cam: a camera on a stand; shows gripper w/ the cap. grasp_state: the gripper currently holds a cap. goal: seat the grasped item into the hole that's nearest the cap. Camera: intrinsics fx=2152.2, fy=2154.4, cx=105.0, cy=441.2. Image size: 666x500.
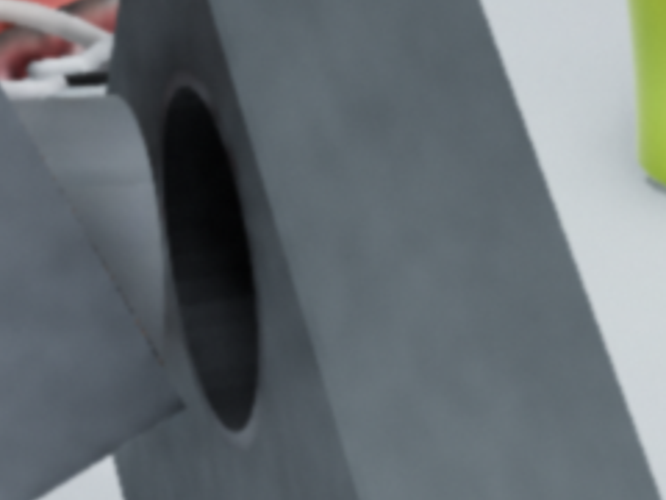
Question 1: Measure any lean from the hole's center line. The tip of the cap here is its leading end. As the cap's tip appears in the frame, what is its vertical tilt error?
Tip tilted down

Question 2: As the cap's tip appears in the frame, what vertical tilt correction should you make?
Tip tilted up

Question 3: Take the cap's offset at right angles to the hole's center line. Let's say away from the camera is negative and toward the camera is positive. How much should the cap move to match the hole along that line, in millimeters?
+3 mm

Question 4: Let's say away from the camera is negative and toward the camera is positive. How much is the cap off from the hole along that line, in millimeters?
-3 mm

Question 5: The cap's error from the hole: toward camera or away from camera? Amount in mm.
Away from camera, 3 mm.

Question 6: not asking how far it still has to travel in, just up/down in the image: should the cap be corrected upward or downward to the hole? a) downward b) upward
a

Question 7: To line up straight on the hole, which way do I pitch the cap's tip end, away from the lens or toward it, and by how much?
Toward the lens, 3°
